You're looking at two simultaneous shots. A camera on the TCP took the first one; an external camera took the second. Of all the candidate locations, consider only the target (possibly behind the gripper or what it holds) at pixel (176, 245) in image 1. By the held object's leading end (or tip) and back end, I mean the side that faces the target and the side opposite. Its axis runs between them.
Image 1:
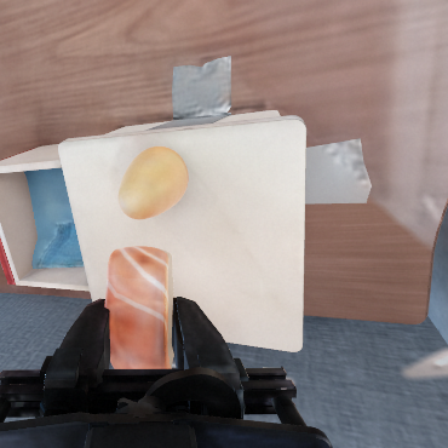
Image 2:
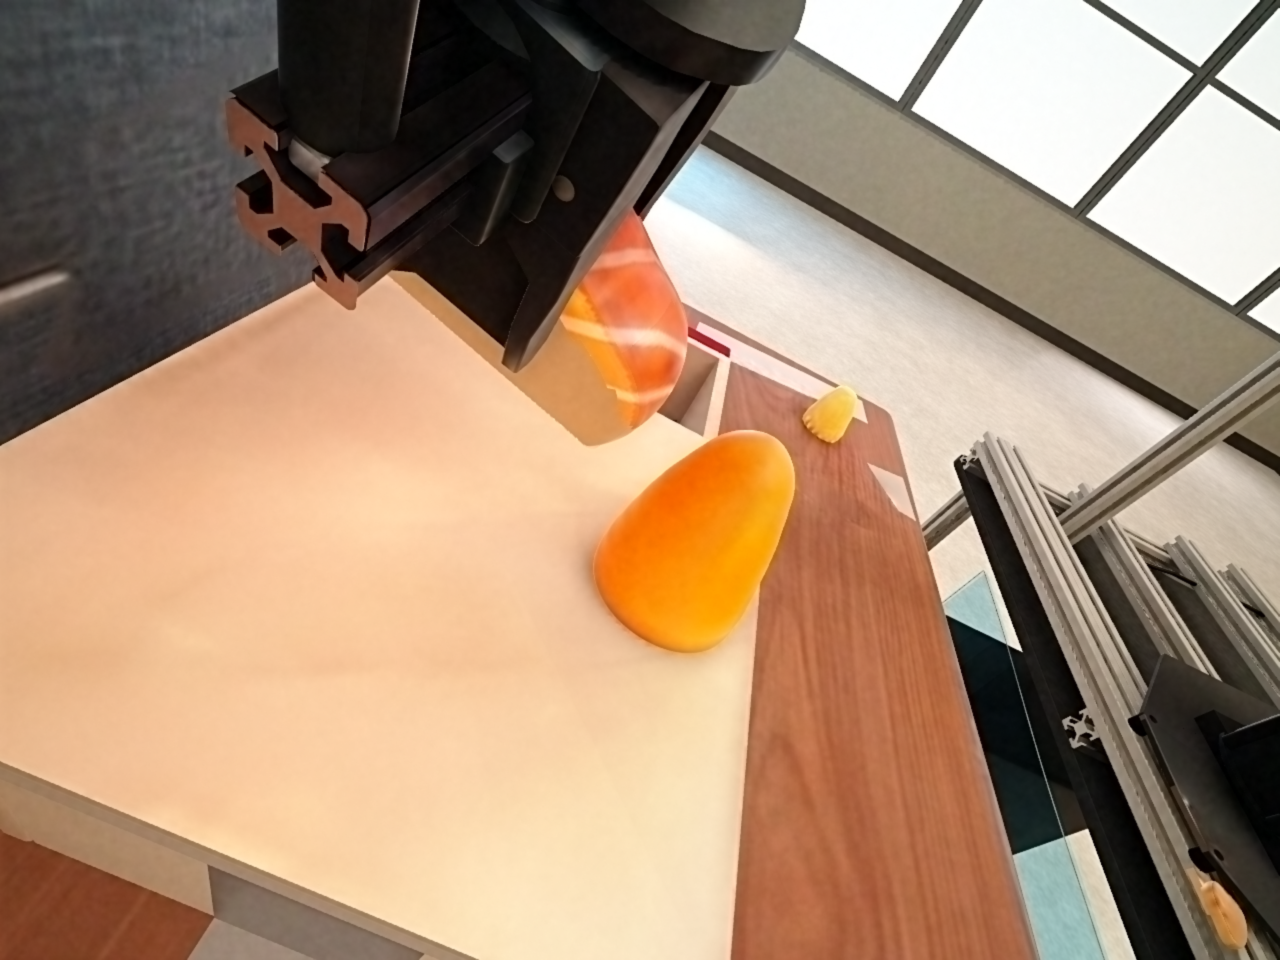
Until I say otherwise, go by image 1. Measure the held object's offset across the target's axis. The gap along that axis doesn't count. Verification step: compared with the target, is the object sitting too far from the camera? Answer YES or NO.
YES
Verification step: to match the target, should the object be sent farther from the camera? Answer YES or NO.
NO
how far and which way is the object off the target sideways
2 mm left
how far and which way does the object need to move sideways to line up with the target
2 mm right
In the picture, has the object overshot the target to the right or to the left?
It has overshot to the left.
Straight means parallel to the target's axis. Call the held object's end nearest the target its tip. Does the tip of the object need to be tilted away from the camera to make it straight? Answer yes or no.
no
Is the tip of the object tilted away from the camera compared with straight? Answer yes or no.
yes
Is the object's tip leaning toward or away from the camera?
It's leaning away from the camera.
